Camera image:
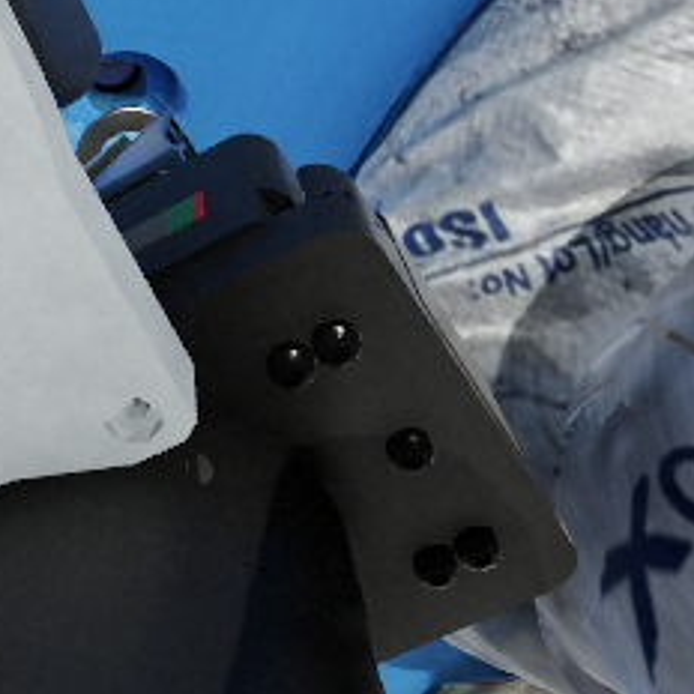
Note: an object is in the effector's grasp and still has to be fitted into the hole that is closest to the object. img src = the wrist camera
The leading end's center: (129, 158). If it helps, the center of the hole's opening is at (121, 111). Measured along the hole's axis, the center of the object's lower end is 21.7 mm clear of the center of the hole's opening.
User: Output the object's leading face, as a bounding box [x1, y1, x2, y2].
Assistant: [74, 105, 183, 210]
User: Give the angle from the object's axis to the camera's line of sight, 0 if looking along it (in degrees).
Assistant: 25°
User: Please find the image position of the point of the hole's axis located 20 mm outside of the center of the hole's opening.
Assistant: (128, 149)
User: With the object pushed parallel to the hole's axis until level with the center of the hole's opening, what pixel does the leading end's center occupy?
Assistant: (122, 116)
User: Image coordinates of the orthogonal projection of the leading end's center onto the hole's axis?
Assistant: (129, 152)
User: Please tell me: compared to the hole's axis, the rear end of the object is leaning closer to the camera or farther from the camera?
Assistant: closer
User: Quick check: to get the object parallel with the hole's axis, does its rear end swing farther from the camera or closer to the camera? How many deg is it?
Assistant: farther, 10°
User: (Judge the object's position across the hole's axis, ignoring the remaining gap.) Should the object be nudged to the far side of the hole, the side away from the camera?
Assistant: No
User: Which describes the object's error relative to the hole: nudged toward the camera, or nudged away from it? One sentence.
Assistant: It's nudged away from the camera.
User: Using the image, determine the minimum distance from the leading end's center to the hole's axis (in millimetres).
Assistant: 2 mm
